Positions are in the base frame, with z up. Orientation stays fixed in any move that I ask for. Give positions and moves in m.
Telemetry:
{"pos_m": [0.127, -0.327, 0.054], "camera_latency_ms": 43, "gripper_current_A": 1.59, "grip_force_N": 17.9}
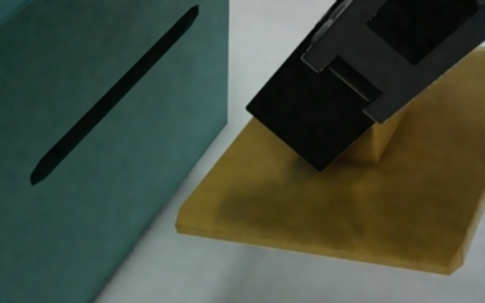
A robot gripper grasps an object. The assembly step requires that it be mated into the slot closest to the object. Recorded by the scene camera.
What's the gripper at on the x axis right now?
0.127 m
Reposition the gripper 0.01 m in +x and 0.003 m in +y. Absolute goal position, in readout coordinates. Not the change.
[0.137, -0.324, 0.054]
